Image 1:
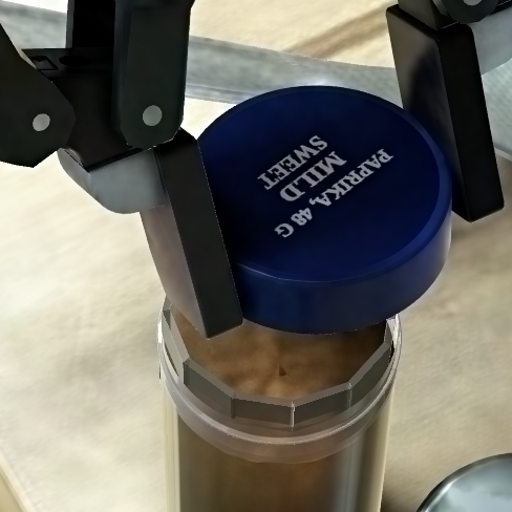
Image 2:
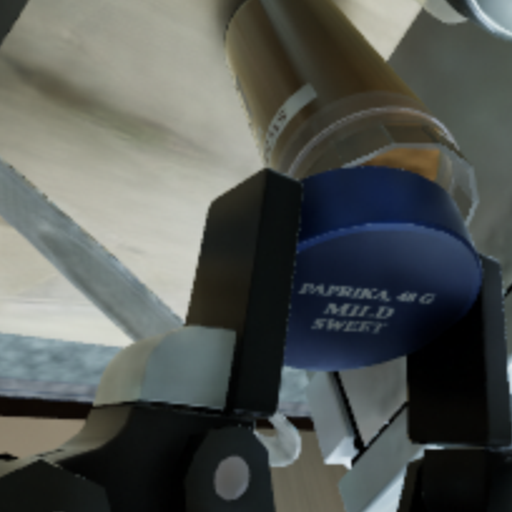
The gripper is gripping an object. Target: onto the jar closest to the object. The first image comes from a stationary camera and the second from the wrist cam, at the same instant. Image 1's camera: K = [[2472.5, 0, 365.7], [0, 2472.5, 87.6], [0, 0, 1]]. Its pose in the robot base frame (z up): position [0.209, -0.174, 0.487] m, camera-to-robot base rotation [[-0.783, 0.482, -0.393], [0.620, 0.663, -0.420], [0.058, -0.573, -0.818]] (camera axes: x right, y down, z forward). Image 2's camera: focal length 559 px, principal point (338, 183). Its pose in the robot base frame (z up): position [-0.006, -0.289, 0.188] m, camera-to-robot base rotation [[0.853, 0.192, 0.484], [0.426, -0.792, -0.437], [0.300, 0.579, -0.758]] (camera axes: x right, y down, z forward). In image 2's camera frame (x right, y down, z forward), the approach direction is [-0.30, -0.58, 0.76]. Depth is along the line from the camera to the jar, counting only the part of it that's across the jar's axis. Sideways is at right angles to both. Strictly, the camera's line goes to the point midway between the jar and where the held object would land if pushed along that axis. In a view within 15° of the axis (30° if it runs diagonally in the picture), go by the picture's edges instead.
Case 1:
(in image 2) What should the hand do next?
Tilt the object's tail end 9.1° to the right and 2.6° nearer to the camera, pivoting on its leading end. Shift the object 11 mm to the right and 5 mm further from the camera. Then push it straight on.
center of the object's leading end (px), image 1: (316, 229)
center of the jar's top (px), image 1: (281, 301)
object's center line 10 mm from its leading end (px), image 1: (317, 192)
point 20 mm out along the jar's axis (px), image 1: (284, 243)
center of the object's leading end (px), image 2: (348, 253)
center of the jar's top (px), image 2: (392, 222)
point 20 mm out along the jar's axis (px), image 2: (430, 287)
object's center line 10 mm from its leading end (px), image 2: (357, 293)
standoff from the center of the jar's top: 7 mm
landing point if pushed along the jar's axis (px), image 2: (337, 232)
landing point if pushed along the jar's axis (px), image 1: (315, 249)

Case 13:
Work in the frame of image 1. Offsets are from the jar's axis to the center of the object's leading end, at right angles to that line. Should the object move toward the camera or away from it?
toward

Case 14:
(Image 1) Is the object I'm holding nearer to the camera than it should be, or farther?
It's farther than it should be.

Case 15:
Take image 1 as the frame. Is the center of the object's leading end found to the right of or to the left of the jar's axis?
right

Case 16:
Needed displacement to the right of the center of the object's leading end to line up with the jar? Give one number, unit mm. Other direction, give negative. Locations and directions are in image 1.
-5
